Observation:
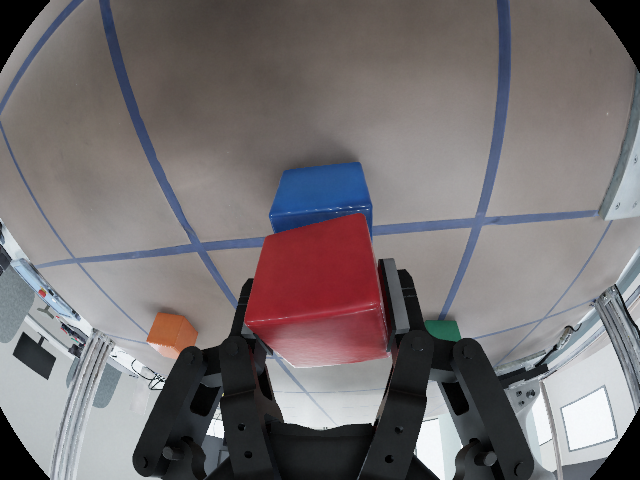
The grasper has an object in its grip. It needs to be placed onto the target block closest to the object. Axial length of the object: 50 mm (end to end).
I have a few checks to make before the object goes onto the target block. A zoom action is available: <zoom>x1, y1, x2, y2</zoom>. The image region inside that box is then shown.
<zoom>190, 160, 450, 420</zoom>
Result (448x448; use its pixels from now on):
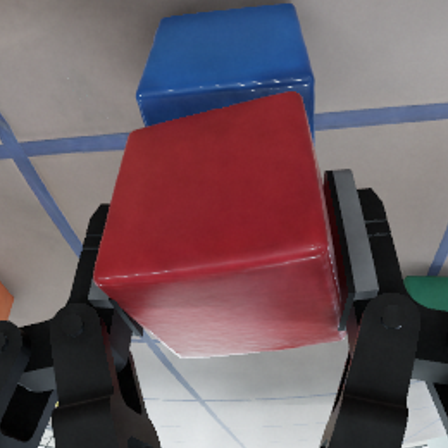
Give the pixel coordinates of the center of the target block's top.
x=233, y=153
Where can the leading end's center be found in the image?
x=235, y=168
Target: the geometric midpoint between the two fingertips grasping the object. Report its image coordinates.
x=235, y=208
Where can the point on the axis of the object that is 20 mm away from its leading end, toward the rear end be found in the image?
x=235, y=220
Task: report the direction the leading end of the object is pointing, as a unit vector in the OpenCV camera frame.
[0.02, -0.66, 0.75]
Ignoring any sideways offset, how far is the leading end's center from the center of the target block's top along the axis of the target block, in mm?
2.2 mm
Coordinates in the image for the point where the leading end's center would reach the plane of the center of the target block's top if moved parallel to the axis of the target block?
x=235, y=162
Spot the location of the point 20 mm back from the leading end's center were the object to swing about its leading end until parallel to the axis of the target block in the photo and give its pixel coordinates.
x=235, y=220
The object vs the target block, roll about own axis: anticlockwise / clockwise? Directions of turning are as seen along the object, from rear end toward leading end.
Anticlockwise
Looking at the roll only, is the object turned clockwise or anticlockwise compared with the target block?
Anticlockwise
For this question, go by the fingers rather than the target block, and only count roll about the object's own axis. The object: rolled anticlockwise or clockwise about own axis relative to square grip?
Anticlockwise
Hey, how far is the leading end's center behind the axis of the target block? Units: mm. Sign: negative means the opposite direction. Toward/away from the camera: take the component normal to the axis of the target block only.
4.1
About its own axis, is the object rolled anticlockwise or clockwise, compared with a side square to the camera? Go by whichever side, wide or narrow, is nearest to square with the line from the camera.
Anticlockwise
